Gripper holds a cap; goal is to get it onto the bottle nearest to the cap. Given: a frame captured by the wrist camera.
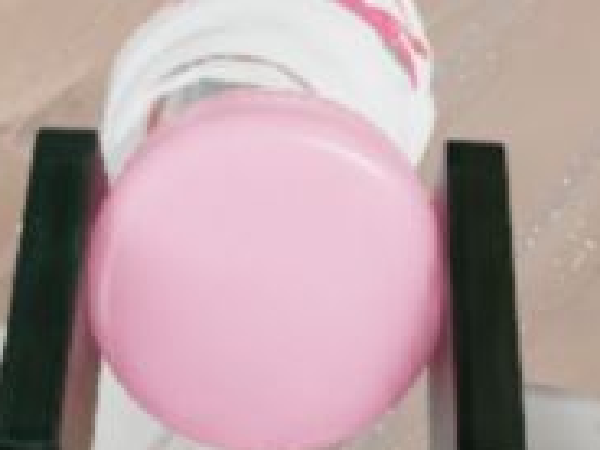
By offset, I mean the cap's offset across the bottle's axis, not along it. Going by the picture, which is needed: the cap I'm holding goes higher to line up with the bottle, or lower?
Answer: higher
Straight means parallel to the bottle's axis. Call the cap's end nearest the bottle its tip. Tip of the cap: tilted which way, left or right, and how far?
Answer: 4° to the left
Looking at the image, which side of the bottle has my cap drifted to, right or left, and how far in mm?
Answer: Right, 9.2 mm
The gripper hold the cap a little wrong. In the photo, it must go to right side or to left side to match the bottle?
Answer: Left side
